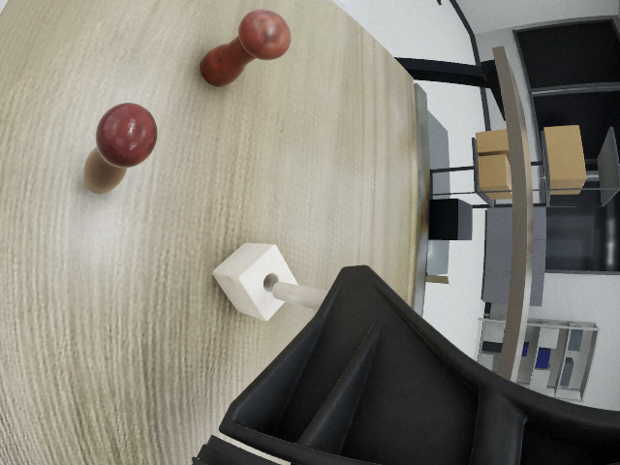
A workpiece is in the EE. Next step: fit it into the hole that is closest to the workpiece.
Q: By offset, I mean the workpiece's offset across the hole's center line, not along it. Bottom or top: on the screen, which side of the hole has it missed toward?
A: bottom

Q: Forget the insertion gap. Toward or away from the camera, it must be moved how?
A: Away from the camera
